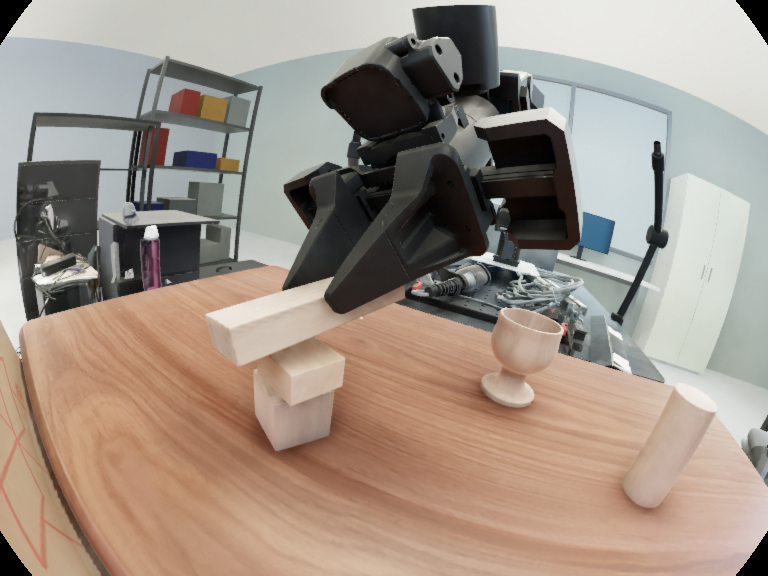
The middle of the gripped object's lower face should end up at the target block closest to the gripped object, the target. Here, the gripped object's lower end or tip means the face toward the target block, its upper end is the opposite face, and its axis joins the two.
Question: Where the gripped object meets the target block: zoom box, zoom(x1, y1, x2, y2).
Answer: zoom(150, 190, 490, 530)
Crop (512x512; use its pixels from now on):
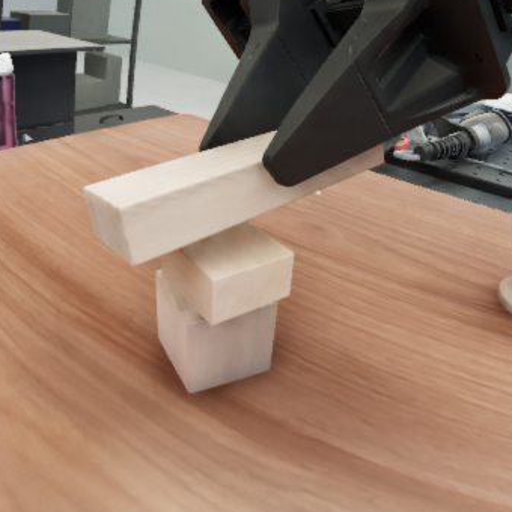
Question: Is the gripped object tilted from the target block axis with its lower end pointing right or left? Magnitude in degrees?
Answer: 15 degrees right
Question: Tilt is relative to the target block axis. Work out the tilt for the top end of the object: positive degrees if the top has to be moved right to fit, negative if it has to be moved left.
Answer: +15°
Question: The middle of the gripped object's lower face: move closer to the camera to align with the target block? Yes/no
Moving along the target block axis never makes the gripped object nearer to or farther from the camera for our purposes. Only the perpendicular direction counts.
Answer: Yes
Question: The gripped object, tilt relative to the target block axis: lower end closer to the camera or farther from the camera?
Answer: Closer
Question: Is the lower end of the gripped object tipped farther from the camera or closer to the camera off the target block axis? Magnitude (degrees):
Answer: 6 degrees closer
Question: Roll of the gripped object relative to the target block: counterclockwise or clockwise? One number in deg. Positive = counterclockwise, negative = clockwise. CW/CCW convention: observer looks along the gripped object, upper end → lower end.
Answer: 0
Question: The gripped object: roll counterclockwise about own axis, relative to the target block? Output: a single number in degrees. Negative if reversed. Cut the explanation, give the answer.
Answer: 0
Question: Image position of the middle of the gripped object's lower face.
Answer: [252, 198]
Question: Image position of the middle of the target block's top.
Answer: [226, 241]
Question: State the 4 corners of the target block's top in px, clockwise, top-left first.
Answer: [158, 229], [238, 212], [297, 253], [211, 280]
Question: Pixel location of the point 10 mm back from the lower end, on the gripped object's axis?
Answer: [246, 165]
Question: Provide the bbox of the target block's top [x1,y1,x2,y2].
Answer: [158, 212, 297, 280]
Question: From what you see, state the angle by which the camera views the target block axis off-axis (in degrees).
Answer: 61
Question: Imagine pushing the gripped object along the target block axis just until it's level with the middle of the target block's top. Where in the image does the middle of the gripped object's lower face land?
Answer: [248, 232]
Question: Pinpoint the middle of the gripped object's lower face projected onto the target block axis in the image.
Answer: [229, 206]
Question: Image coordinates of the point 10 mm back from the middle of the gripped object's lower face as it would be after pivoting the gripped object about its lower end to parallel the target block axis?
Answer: [255, 166]
